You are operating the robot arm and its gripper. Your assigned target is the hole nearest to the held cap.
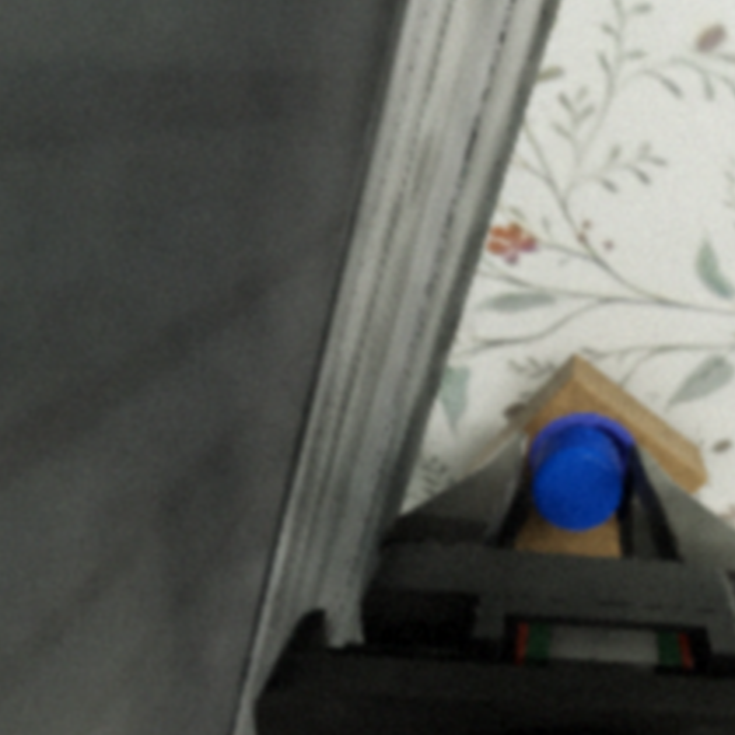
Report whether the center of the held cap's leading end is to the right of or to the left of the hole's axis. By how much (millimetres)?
2.5 mm left
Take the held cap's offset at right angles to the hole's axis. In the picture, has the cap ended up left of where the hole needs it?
Yes
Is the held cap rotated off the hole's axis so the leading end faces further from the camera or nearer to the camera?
Further
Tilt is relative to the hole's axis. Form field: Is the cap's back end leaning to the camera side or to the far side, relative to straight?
The back end leans 6° to the camera side.
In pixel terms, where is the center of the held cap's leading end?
(577, 464)
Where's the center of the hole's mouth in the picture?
(584, 461)
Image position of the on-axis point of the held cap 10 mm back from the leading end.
(576, 480)
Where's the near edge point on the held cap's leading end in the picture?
(578, 425)
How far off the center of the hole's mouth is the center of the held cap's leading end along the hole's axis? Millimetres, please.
2.7 mm
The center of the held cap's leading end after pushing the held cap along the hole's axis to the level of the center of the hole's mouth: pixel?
(577, 460)
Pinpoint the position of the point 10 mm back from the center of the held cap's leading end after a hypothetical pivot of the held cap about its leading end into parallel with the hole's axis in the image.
(576, 483)
